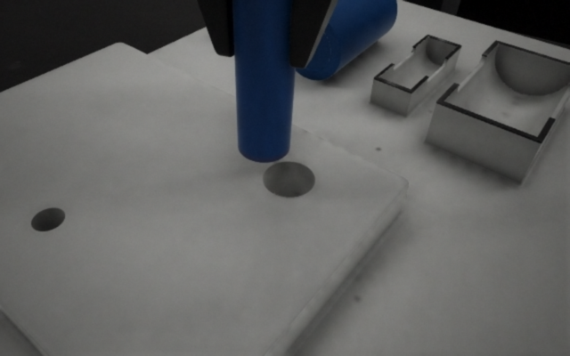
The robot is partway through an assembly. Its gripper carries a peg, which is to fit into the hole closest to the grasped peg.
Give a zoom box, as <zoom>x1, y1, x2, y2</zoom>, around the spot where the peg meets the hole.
<zoom>80, 0, 420, 340</zoom>
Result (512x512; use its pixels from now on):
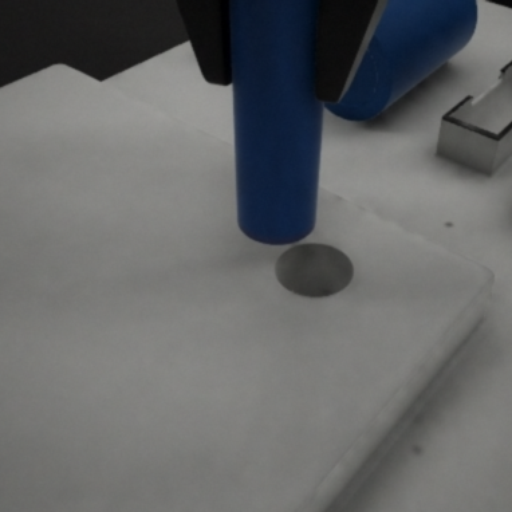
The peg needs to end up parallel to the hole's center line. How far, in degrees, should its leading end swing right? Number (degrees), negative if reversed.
+1
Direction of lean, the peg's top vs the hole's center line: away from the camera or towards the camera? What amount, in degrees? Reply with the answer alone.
1° towards
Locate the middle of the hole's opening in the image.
(314, 268)
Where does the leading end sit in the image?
(276, 220)
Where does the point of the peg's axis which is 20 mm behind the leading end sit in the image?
(277, 136)
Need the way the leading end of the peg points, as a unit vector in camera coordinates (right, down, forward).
[-0.03, 0.72, 0.70]
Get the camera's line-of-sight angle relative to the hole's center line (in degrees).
47
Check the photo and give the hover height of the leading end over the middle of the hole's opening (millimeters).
13
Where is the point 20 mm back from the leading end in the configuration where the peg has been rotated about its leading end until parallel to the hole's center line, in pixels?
(276, 135)
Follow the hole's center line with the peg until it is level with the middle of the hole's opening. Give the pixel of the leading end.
(277, 266)
